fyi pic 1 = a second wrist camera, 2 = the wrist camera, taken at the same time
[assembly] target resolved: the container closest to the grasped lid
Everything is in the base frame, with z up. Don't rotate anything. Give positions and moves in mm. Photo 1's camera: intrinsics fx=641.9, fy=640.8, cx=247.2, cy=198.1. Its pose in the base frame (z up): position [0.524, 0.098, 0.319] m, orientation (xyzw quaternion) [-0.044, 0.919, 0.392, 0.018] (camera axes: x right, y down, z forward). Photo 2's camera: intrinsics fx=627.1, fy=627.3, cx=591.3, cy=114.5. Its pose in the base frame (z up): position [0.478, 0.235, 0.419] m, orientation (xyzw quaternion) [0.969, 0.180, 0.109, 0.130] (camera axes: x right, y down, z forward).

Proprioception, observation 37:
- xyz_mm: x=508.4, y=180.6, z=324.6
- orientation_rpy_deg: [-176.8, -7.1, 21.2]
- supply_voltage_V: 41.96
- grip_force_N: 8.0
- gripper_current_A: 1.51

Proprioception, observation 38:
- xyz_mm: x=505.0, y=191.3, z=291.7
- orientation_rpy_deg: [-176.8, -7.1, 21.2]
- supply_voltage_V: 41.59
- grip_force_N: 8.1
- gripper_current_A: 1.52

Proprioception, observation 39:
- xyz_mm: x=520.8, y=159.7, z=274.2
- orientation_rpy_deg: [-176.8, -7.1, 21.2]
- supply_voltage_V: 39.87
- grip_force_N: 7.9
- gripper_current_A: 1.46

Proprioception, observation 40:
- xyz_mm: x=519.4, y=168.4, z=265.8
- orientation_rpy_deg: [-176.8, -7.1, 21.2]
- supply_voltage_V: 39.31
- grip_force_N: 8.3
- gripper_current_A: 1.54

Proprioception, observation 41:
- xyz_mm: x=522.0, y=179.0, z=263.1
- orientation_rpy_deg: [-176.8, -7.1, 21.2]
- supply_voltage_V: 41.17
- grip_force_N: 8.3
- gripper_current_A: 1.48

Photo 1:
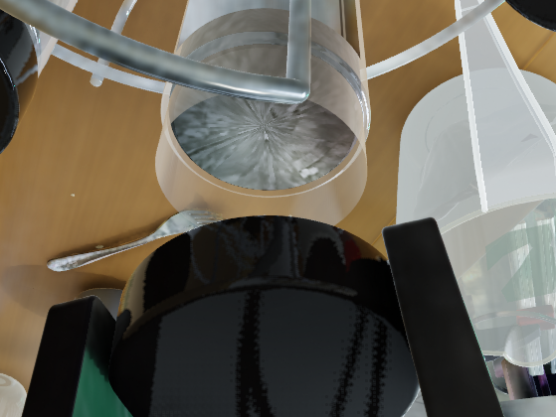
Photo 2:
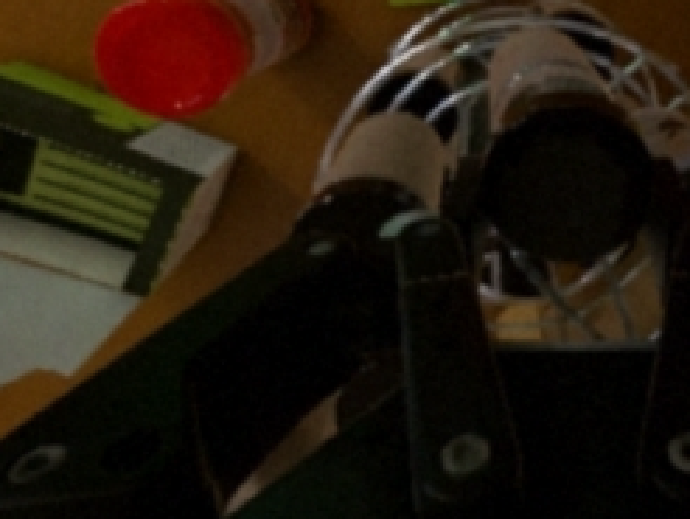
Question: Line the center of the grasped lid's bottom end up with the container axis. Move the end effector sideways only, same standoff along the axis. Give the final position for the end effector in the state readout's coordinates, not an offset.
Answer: x=524.2, y=177.7, z=263.1

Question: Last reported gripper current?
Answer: 1.48 A

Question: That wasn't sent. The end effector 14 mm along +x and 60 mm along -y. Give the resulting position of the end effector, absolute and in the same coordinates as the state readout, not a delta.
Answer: x=536.0, y=119.0, z=263.1
